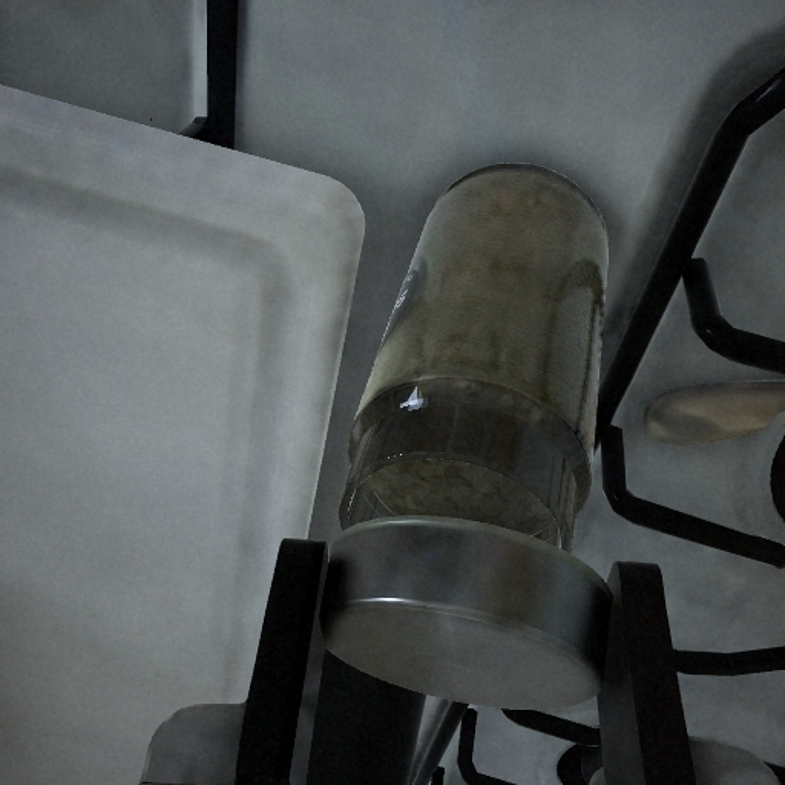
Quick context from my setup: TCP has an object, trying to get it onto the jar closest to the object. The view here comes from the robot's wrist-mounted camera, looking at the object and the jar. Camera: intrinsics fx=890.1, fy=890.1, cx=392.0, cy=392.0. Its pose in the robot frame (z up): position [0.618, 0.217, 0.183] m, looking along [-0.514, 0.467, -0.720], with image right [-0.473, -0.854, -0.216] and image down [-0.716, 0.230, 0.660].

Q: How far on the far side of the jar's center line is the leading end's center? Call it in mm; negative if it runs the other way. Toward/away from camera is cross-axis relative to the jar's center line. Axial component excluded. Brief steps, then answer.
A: Leading end at (468, 579), jar at (451, 536)
Gap along the axis ≈ 5.6 mm
Pushed straight on, it lands at (474, 552)
Its miss has a component of 10.7 px to the far side
Scale that way ≈ 3.78 px/mm
Offset = 10.7 / 3.78 = 2.8 mm
Answer: 2.8
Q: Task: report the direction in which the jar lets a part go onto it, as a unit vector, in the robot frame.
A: [0.00, 0.00, -1.00]
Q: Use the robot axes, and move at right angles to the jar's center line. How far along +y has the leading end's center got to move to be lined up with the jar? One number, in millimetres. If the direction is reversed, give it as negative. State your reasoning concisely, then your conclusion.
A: Move right ≈ -4.1 mm, along [-0.55, -0.84, 0.00]
Move to the far side ≈ -2.8 mm, along [-0.84, 0.55, 0.00]
y: -4.1 × -0.84 + -2.8 × 0.55 = 1.9 mm
Answer: 1.9
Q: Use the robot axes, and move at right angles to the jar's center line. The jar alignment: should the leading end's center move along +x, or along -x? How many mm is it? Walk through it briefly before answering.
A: Move right ≈ -4.1 mm, along [-0.55, -0.84, 0.00]
Move to the far side ≈ -2.8 mm, along [-0.84, 0.55, 0.00]
x: -4.1 × -0.55 + -2.8 × -0.84 = 4.6 mm
Answer: +x, 4.6 mm
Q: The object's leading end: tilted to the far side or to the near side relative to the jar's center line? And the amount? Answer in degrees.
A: Near side, 14°
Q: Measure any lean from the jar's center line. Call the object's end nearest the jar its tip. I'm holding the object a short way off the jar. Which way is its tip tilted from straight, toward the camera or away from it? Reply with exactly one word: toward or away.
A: toward
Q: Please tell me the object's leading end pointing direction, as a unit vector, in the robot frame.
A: [0.21, -0.12, -0.97]
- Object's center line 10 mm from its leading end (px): (457, 640)
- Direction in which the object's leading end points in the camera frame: [0.21, -0.82, 0.53]
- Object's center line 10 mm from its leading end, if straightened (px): (458, 633)
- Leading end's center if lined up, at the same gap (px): (445, 563)
